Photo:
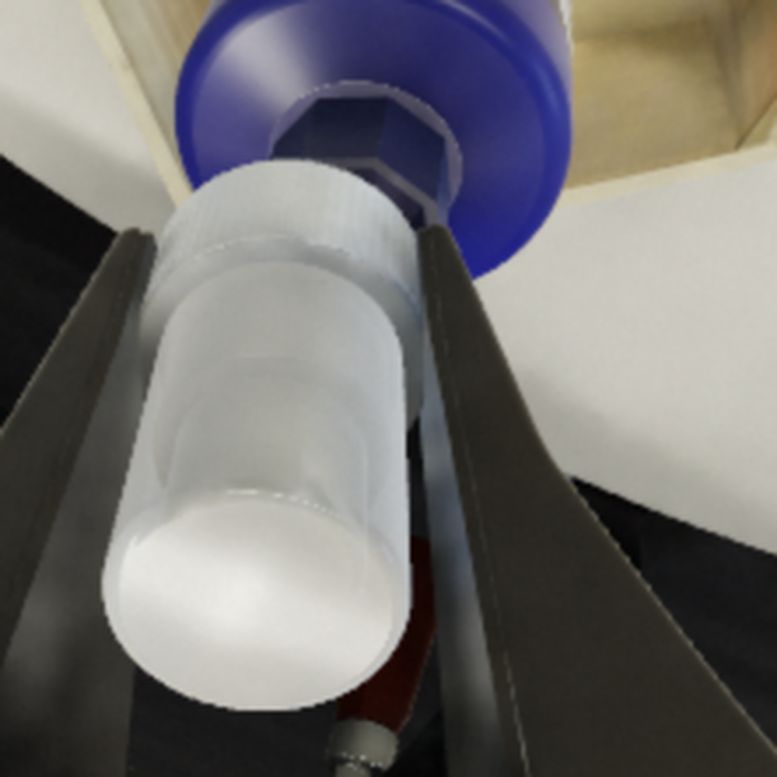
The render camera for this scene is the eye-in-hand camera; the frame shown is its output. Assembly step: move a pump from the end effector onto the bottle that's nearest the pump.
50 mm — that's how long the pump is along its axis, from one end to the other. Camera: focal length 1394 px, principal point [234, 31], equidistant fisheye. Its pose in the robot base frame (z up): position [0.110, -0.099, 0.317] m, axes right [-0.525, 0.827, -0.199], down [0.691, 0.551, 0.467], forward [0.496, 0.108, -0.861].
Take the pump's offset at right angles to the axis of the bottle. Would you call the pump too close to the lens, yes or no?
Yes

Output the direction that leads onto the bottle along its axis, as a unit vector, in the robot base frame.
[0.00, 0.00, -1.00]

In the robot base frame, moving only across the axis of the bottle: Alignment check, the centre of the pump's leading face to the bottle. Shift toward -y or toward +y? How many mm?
+y, 6 mm

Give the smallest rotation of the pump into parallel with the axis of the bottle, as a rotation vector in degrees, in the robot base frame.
[-1, 13, 0]

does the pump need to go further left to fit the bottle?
no

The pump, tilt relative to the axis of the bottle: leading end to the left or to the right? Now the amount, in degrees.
Left, 4.7°

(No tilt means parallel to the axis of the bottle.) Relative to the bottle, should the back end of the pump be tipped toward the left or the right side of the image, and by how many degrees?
Toward the left side, 4.7 degrees

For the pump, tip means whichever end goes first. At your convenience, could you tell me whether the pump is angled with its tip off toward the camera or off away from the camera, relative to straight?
Away

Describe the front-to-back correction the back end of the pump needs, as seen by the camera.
Leaning away from the camera
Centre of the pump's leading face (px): [288, 286]
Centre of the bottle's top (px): [348, 235]
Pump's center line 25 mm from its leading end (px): [275, 419]
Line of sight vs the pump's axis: 27.3°
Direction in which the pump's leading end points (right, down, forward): [0.08, -0.29, 0.95]

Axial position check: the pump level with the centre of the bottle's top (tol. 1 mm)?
No
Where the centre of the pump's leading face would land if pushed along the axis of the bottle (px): [314, 191]
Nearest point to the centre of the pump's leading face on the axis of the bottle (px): [325, 333]
